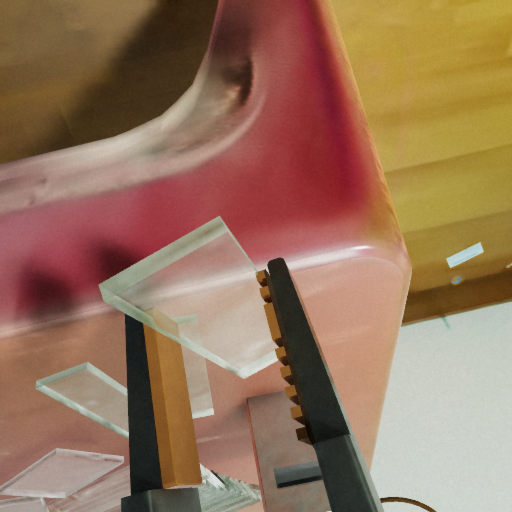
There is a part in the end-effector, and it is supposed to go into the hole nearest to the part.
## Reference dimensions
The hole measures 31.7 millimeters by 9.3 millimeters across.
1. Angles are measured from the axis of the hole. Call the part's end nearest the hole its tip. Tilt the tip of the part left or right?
Left

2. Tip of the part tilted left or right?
Right
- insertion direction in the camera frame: [0.02, 0.66, 0.75]
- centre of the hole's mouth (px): (306, 472)
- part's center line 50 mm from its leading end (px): (230, 320)
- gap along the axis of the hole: 96.0 mm
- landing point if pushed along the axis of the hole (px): (271, 450)

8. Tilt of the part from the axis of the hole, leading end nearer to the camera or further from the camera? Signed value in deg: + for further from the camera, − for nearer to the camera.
20

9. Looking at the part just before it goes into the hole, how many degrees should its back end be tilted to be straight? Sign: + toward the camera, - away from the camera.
-20°

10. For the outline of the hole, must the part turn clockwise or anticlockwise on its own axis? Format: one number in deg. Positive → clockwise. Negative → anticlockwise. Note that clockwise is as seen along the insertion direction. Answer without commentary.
13

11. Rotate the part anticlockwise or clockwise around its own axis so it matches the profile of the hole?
clockwise
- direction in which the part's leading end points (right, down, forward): [0.26, 0.38, 0.89]
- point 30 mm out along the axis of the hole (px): (310, 451)
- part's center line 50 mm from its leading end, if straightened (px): (275, 267)

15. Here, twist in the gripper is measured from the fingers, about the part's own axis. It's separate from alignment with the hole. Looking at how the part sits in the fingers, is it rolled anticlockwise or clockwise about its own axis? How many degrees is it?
anticlockwise, 12°

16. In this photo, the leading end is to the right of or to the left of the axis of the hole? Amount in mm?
left, 18.6 mm

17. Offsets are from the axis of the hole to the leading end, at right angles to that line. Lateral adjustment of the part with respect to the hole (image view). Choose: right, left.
Right
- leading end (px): (273, 356)

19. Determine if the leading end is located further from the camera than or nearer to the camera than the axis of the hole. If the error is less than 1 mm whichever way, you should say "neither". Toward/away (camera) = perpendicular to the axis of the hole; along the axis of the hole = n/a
further

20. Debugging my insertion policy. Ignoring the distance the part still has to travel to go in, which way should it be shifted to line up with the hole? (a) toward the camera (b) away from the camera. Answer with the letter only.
a
